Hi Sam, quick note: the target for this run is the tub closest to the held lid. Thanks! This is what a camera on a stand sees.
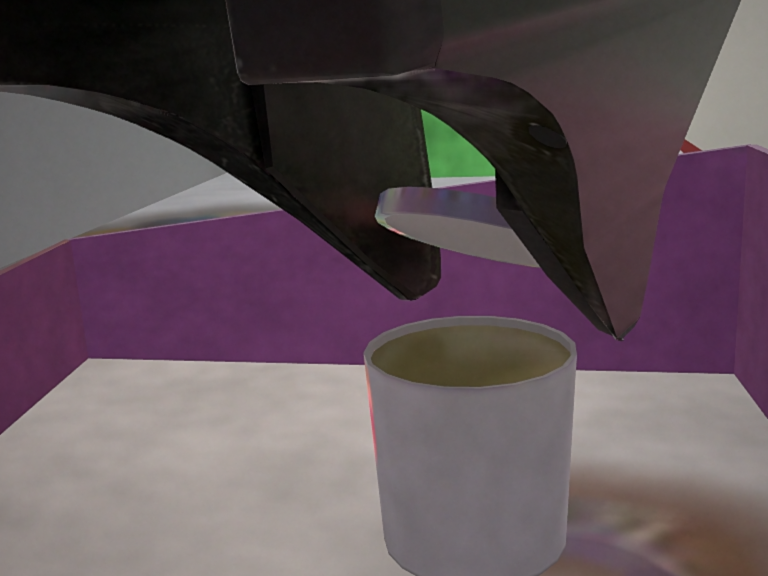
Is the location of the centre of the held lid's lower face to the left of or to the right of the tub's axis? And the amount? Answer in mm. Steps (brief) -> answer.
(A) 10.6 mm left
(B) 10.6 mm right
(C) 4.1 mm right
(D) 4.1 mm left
Bottom at (486, 242), tub at (469, 347)
Gap along the axis ≈ 20.6 mm
Pushed straight on, it lands at (488, 335)
Its miss has a component of 19.5 px to the right
Scale that way ≈ 4.75 px/mm
Offset = 19.5 / 4.75 = 4.1 mm
Answer: C
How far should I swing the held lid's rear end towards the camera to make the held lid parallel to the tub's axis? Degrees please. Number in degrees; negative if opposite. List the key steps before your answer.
If it were straight, the held lid would be seen about 77° from end-on
It's seen about 99° from end-on
Its rear end leans 99 - 77 = 22° further from the camera, so its bottom points nearer to the camera
Answer: 22
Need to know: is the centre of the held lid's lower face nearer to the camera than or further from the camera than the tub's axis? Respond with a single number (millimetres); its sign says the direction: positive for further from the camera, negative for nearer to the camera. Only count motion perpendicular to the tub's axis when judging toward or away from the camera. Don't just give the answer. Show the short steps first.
Bottom at (486, 242), tub at (469, 347)
Gap along the axis ≈ 20.6 mm
Pushed straight on, it lands at (488, 335)
Its miss has a component of 11.8 px further from the camera
Scale that way ≈ 1.58 px/mm
Offset = 11.8 / 1.58 = 7.5 mm
Answer: 7.5
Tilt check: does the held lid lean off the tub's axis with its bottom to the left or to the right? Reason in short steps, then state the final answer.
Bottom at (486, 242)
10 mm back along its center line: (496, 196)
If it were straight, that would be at (485, 195)
The difference has a component of 11.3 px to the right
At about 4.84 px/mm, that's 11.3 / 4.84 = 2.3 mm
Its rear end leans asin(2.3 / 10) = 13° that way, so its bottom points to the left
Answer: Left
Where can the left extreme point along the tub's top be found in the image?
(401, 349)
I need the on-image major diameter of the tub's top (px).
137
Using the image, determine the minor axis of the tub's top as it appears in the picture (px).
46
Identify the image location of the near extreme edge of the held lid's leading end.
(499, 224)
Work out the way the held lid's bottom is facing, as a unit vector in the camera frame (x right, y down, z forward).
[-0.22, 0.97, -0.08]
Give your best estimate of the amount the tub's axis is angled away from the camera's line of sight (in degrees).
70
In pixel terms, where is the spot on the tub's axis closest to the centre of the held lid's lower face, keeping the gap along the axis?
(466, 251)
